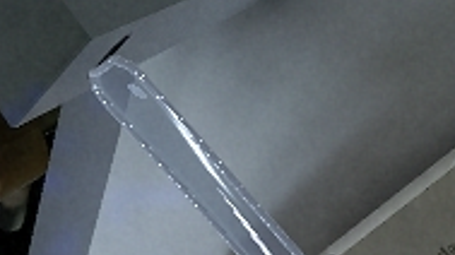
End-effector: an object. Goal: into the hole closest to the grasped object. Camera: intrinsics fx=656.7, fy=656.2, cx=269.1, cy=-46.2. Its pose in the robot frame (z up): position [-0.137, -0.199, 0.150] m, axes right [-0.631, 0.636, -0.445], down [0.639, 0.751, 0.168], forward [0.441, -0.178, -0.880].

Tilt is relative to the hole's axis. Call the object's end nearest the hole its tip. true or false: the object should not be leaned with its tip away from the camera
false
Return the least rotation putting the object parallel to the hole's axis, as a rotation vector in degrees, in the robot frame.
[17, 0, 10]
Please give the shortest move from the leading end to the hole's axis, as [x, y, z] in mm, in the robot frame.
[2.7, 0.0, -5.6]
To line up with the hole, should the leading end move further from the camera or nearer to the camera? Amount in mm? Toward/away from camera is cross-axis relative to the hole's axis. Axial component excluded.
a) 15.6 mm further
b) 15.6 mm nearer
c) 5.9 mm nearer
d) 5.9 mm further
d
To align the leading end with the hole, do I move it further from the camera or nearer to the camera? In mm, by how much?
Further, 5.9 mm
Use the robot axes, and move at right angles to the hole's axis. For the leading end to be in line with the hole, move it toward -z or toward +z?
-z
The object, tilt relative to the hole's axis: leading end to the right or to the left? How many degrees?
Left, 4°
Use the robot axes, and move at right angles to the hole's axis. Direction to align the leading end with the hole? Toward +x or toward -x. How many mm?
+x, 2.7 mm
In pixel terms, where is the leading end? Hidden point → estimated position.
(99, 64)
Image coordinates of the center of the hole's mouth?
(108, 56)
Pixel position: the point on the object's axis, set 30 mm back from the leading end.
(220, 199)
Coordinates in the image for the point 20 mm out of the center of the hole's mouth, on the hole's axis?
(182, 153)
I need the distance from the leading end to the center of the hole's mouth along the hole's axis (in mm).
1.4 mm
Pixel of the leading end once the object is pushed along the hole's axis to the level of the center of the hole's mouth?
(93, 57)
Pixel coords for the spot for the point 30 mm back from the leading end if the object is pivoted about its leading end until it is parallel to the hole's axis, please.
(218, 222)
